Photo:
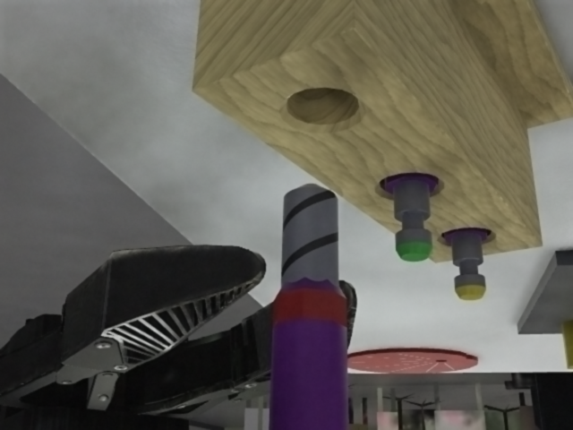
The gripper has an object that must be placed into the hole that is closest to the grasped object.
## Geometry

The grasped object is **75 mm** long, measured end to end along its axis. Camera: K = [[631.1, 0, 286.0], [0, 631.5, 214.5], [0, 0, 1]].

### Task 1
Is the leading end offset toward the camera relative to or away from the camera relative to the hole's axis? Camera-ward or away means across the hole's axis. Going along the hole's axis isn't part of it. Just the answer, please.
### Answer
Away

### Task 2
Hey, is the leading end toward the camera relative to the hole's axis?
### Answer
No

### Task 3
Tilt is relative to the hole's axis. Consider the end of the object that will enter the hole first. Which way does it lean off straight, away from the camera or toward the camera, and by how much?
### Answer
Away from the camera, 3°

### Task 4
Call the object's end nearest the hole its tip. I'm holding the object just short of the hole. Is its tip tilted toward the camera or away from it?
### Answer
Away from the camera.

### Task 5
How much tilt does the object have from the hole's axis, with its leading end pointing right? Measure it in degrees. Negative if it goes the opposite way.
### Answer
0

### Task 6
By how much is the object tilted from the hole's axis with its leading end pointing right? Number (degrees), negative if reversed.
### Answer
0
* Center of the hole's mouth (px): (322, 111)
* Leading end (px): (310, 187)
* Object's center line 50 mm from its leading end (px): (308, 422)
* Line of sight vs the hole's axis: 59 deg
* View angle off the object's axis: 62 deg
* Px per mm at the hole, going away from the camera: 2.3
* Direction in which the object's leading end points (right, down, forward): [0.03, -0.90, 0.43]
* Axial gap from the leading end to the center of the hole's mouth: 17.1 mm
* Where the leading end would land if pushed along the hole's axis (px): (311, 120)
